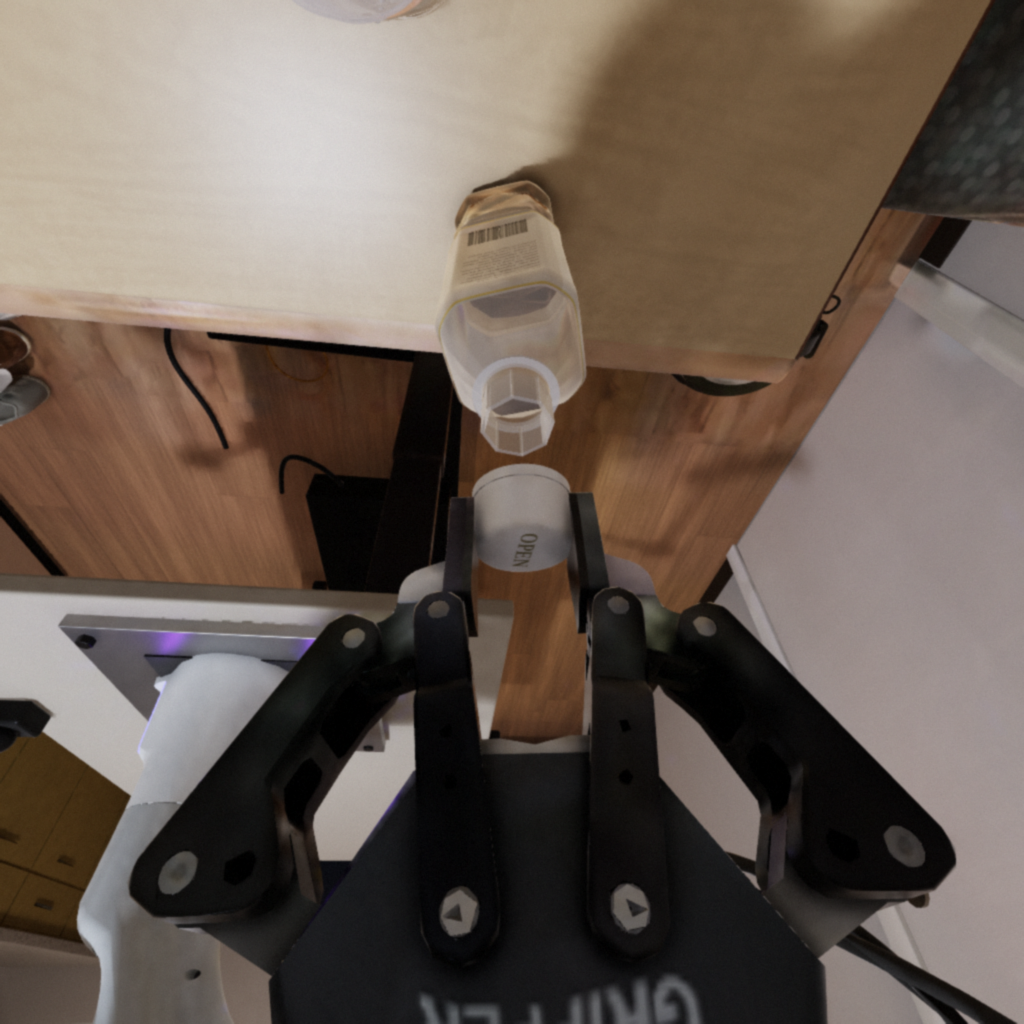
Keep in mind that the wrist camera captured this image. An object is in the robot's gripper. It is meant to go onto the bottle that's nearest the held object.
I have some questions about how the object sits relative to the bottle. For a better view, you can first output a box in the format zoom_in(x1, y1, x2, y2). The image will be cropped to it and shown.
zoom_in(330, 330, 610, 610)
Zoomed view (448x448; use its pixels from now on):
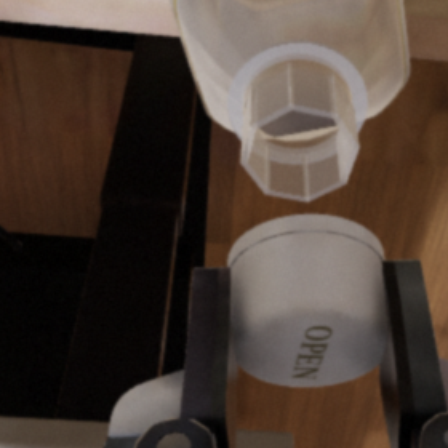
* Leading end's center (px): (305, 262)
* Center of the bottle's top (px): (299, 155)
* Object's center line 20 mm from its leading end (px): (310, 349)
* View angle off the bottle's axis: 35.2°
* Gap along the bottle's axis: 26 mm
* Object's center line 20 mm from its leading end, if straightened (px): (309, 336)
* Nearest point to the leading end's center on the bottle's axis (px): (302, 235)
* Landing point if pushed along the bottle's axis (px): (302, 181)

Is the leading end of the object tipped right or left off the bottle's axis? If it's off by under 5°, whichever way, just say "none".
none

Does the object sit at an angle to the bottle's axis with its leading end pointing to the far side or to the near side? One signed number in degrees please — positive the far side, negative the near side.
-11.2

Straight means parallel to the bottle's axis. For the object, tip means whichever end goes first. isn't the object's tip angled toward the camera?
yes

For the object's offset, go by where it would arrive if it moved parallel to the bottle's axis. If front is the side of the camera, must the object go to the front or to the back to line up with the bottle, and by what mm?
To the front, 7 mm.

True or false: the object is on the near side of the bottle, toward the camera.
False
